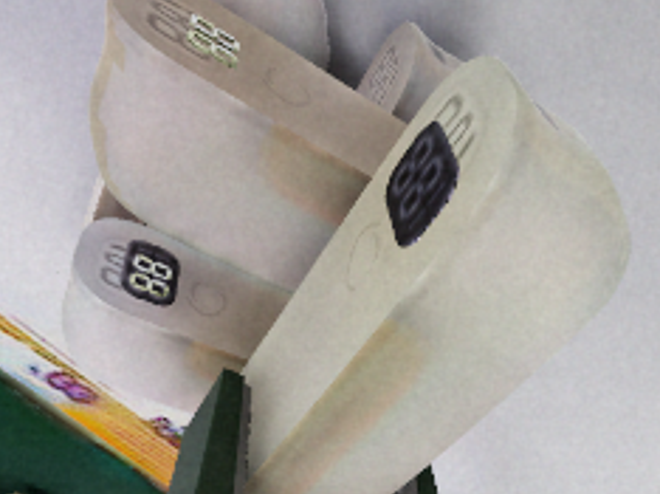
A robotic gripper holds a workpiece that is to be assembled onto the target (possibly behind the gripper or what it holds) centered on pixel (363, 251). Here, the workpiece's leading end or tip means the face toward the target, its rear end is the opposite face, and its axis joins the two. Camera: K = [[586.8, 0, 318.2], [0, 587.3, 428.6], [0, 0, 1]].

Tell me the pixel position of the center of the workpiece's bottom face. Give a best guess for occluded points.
x=346, y=323
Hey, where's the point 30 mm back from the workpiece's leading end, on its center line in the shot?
x=363, y=433
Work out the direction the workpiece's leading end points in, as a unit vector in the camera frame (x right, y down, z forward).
[-0.07, -0.78, 0.62]
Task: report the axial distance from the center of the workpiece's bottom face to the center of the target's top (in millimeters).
7.3 mm
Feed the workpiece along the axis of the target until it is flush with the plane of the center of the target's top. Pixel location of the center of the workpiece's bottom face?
x=344, y=300
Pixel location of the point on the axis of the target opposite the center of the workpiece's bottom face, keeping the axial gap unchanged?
x=366, y=275
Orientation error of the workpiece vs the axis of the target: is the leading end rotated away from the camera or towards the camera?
away
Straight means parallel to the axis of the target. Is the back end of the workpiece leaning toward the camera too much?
Yes
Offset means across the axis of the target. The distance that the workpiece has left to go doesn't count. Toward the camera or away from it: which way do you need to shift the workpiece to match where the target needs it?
Toward
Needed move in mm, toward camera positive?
12.4 mm
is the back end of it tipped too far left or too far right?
right
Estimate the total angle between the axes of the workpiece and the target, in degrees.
4°
